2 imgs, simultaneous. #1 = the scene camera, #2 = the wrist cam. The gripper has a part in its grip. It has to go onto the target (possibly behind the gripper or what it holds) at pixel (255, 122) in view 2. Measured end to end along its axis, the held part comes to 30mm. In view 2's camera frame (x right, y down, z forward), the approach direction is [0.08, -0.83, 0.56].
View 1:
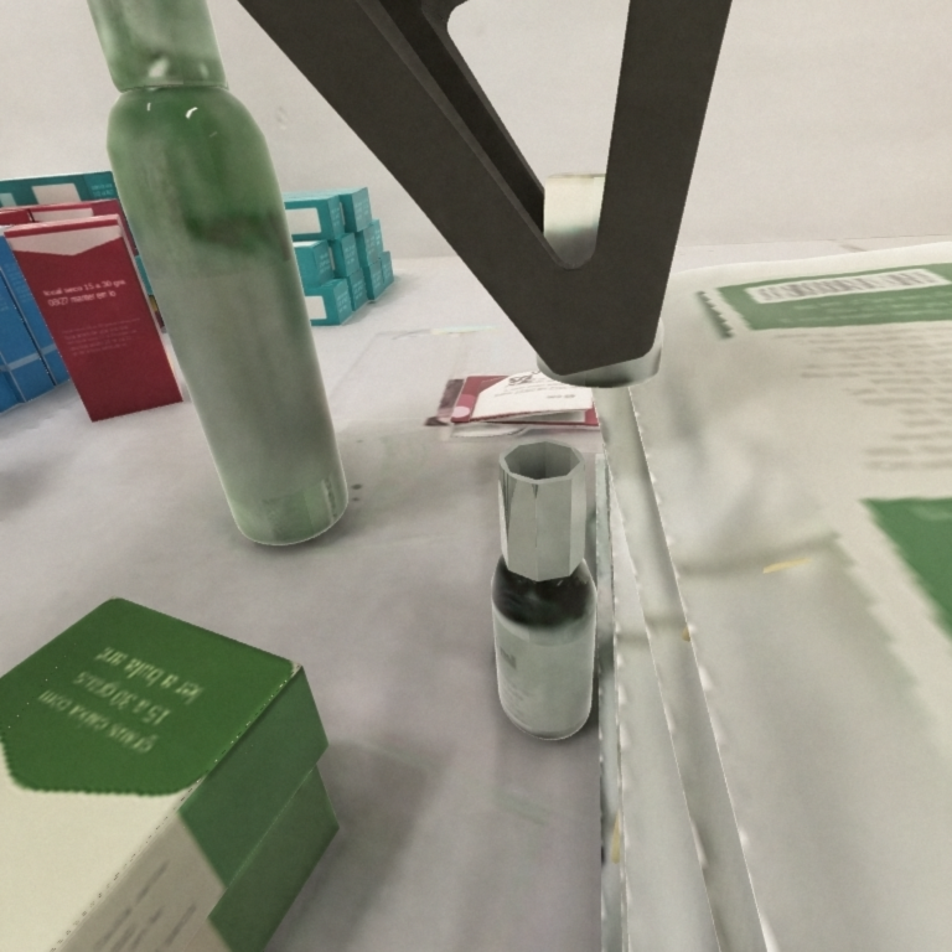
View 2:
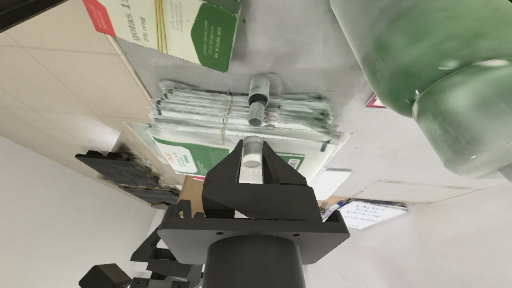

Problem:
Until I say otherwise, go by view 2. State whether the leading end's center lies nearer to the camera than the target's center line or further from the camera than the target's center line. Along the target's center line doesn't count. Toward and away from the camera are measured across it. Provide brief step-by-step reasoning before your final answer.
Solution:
View 2: leading end at (253, 140), target at (255, 122)
View 1: leading end at (596, 367), target at (541, 459)
Let g be the gap along the axis, d the offset away from view 2's camera, and s the offset to the right in view 2
s ≈ -0.1 mm
In view 2 it looks 20.3 mm out along the axis: 0.75 g + 0.66 d = 20.3
In view 1 it looks 9.6 mm across the axis (right is positive): 0.99 d + 0.11 s = 9.6
Solving: g = 18.5 mm, d = 9.7 mm
Answer: Further
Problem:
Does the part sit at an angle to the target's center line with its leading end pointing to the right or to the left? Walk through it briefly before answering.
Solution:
Leading end at (253, 140)
20 mm back along its center line: (252, 156)
If it were straight, that would be at (251, 156)
The difference has a component of 0.7 px to the right
At about 0.96 px/mm, that's 0.7 / 0.96 = 0.7 mm
Its rear end leans asin(0.7 / 20) = 2° that way, so its leading end points to the left
Answer: Left
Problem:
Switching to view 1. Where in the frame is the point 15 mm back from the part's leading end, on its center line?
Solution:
(600, 276)
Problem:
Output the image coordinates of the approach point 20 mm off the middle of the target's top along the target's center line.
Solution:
(539, 359)
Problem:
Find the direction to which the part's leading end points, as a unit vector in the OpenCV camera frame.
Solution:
[0.06, 0.87, 0.49]
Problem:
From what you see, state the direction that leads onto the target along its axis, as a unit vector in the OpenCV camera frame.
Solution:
[0.07, 0.85, 0.52]
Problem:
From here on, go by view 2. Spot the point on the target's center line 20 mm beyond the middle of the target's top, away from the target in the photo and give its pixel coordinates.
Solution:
(253, 136)
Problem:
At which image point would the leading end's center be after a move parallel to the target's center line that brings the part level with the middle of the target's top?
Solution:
(254, 127)
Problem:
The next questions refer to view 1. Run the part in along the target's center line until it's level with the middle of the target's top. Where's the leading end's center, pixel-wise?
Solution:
(592, 461)
